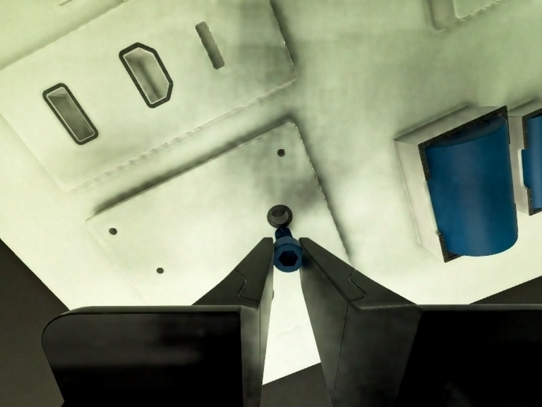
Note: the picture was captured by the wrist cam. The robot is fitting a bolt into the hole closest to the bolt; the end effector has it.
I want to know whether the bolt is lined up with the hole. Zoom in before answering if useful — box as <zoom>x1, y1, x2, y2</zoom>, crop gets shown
<zoom>230, 170, 330, 270</zoom>
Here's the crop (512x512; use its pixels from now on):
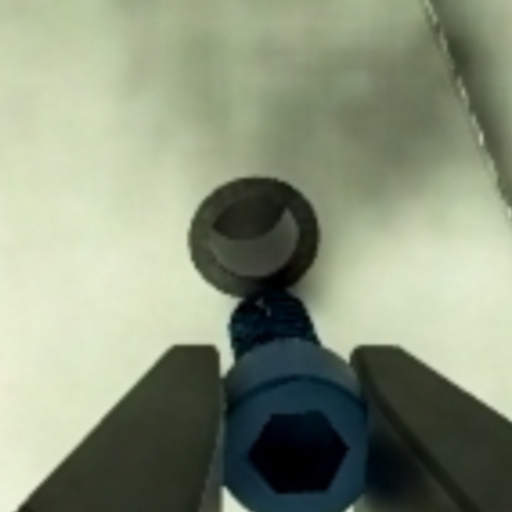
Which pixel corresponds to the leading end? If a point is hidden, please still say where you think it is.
(269, 326)
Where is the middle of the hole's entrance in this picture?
(254, 239)
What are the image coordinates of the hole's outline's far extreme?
(264, 278)
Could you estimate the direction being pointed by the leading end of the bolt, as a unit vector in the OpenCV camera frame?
[-0.02, -0.21, 0.98]
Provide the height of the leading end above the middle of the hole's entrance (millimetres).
2.1 mm
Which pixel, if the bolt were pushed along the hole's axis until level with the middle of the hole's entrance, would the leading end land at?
(267, 317)
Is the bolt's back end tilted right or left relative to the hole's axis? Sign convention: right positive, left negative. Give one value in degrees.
-1
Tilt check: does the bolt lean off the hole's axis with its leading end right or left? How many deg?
right, 1 deg
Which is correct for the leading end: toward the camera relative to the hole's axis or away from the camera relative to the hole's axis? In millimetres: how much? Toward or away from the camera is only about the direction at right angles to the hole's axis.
away, 8.6 mm
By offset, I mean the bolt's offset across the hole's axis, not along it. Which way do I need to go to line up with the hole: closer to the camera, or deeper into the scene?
Closer to the camera.
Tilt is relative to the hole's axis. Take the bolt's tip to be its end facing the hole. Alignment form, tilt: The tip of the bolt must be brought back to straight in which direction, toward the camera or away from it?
The tip must be brought back 8° toward the camera.
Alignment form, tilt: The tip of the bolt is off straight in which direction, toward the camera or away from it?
The tip is off straight by 8° away from the camera.
